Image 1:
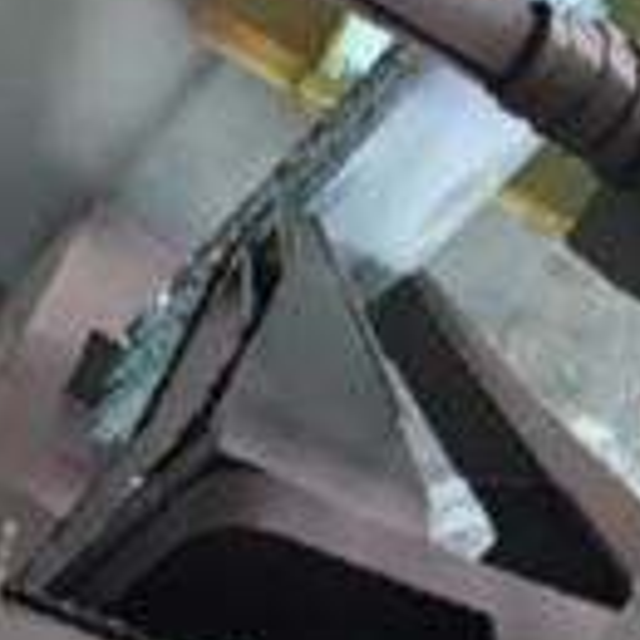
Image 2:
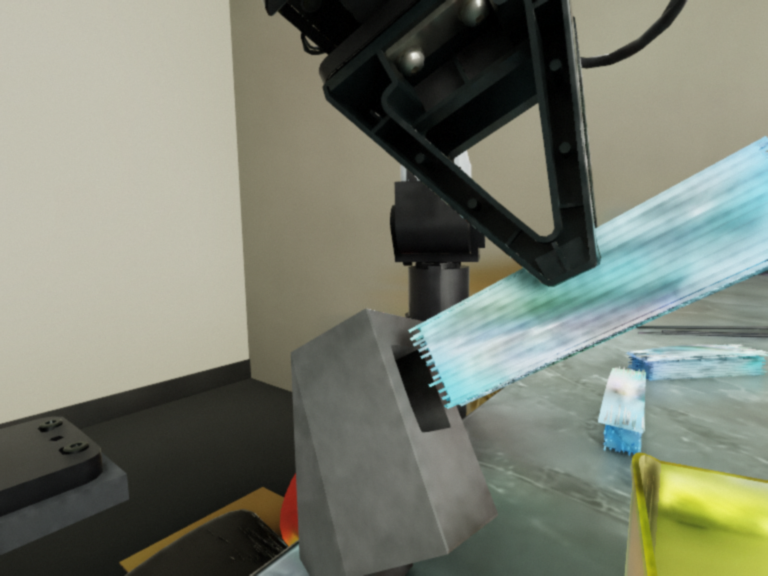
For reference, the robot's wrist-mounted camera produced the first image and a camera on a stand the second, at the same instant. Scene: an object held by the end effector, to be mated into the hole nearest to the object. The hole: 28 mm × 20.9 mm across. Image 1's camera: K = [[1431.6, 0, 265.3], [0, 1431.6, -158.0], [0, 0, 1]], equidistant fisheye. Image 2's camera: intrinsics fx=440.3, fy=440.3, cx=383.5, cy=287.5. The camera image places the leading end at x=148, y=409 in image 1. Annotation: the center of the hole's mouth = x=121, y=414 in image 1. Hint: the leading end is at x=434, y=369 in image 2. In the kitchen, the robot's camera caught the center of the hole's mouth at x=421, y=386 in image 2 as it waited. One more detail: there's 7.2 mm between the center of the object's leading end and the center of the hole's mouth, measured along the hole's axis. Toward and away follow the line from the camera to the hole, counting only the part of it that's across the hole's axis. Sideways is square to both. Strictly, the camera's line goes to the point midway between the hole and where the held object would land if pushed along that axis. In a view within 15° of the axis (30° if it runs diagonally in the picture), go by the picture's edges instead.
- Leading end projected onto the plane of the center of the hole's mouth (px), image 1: x=125, y=431

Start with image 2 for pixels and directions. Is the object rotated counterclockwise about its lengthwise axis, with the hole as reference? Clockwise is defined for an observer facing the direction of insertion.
Yes

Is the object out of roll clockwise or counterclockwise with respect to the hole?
Counterclockwise
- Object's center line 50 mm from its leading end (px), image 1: x=331, y=222

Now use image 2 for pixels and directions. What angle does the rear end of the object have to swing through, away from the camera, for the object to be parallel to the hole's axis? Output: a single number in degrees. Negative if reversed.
-1.4
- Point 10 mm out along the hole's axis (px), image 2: x=447, y=374
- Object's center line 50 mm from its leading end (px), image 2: x=590, y=293

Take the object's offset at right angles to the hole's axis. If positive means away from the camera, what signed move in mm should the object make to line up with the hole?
+1 mm

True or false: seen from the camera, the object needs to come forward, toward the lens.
False
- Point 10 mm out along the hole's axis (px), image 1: x=153, y=382
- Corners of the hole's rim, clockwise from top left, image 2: x=389, y=344, x=421, y=348, x=451, y=427, x=420, y=434

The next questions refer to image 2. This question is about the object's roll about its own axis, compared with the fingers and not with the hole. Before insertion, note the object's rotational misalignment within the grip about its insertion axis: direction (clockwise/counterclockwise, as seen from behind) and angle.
Clockwise, 8.0°

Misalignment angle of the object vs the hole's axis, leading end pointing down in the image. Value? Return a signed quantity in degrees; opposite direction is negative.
0.8

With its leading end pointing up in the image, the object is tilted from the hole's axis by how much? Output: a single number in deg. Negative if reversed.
-0.8
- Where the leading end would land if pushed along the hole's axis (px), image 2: x=415, y=378
